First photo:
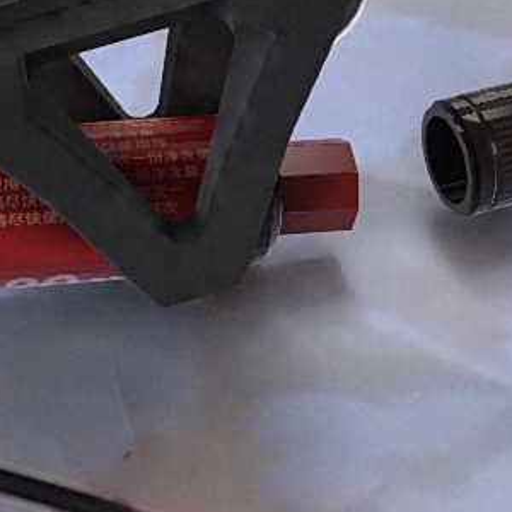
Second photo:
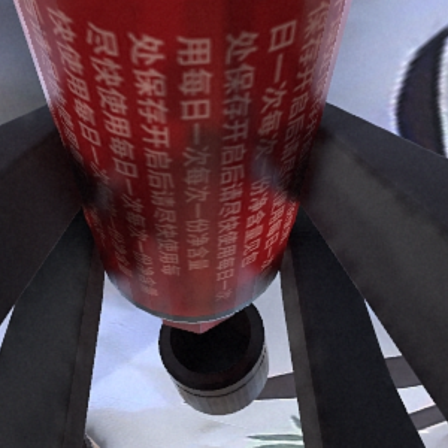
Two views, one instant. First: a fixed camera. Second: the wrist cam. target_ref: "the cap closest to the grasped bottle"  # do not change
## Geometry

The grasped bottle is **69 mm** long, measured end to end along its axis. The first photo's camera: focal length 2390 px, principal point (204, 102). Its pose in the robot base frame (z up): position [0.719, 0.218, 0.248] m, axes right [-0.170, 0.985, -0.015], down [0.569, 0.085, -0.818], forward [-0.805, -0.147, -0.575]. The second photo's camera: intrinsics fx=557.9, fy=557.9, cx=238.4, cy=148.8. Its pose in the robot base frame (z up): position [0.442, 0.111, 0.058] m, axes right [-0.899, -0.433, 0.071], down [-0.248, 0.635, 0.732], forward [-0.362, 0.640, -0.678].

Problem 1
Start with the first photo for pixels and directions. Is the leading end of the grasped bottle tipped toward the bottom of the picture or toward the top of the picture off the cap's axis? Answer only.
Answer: Down

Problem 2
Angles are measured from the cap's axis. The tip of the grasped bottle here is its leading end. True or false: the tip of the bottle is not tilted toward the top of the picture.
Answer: True

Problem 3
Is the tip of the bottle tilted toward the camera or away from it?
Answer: toward

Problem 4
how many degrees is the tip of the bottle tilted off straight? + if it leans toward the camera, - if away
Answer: +3°
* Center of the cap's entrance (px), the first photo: (446, 160)
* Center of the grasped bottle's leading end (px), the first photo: (345, 183)
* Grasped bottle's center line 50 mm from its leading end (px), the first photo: (42, 205)
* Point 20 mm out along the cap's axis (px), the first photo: (335, 188)
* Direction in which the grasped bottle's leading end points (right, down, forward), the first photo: [0.97, -0.06, 0.24]
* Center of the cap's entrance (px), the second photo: (210, 332)
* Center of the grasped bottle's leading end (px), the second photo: (195, 285)
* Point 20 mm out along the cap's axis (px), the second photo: (191, 278)
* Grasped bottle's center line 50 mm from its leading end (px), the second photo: (189, 52)
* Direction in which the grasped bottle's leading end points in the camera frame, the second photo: [-0.05, 0.60, 0.80]
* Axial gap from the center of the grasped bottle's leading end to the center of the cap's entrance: 18.2 mm
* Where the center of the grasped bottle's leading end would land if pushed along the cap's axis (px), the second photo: (211, 334)
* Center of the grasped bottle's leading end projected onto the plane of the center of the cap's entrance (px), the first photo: (446, 157)

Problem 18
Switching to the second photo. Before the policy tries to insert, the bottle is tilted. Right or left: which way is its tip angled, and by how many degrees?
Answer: Left, 7 degrees

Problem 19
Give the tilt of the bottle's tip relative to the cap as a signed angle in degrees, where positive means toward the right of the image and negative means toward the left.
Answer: -7°
